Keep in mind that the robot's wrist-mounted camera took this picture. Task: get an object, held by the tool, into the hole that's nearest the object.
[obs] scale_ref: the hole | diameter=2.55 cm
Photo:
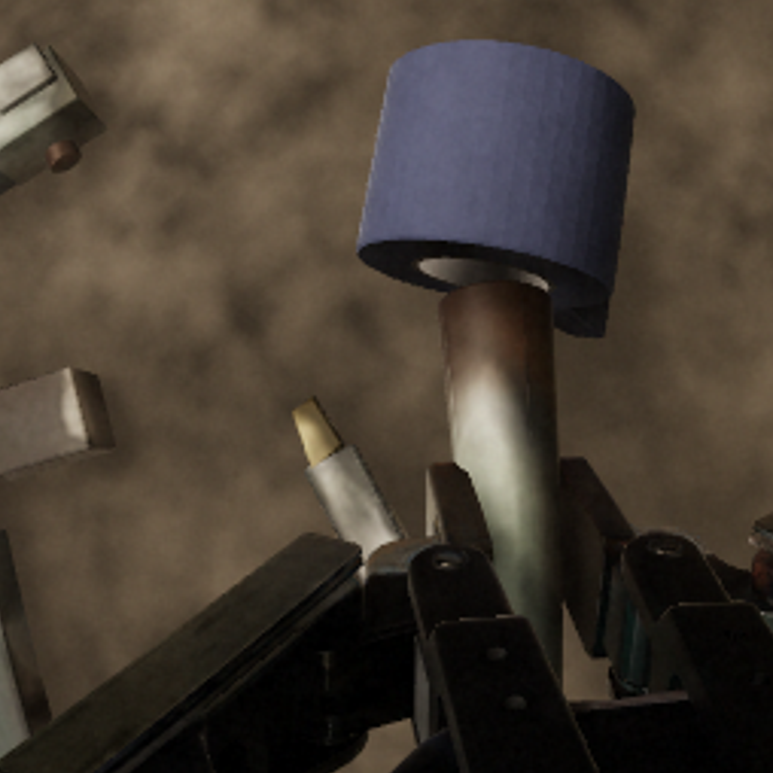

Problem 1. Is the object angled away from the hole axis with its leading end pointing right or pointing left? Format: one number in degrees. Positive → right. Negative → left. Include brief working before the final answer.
Leading end at [494, 304]
50 mm back along its center line: [512, 561]
If it were straight, that would be at [450, 558]
The difference has a component of 59.0 px right
At about 5.37 px/mm, that's 59.0 / 5.37 = 11.0 mm
Its rear end leans asin(11.0 / 50) = 13° that way, so its leading end points left
Final answer: -13
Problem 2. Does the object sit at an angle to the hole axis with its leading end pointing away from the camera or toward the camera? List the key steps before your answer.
If it were straight, the object would be seen about 79° from end-on
It's seen about 66° from end-on
Its rear end leans 79 - 66 = 13° toward the camera, so its leading end points away from the camera
Final answer: Away
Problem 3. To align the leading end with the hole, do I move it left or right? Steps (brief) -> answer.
Leading end at [494, 304], hole at [483, 276]
Gap along the axis ≈ 4.5 mm
Pushed straight in, it lands at [498, 282]
Its miss has a component of 15.0 px right
Scale that way ≈ 5.14 px/mm
Offset = 15.0 / 5.14 = 2.9 mm
Final answer: Left
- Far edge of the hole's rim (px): [482, 289]
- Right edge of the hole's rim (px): [549, 287]
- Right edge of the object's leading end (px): [552, 302]
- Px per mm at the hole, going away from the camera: 1.1
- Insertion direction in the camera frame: [0.18, -0.98, 0.06]
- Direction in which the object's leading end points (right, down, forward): [-0.02, -0.95, 0.32]
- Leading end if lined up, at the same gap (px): [480, 299]
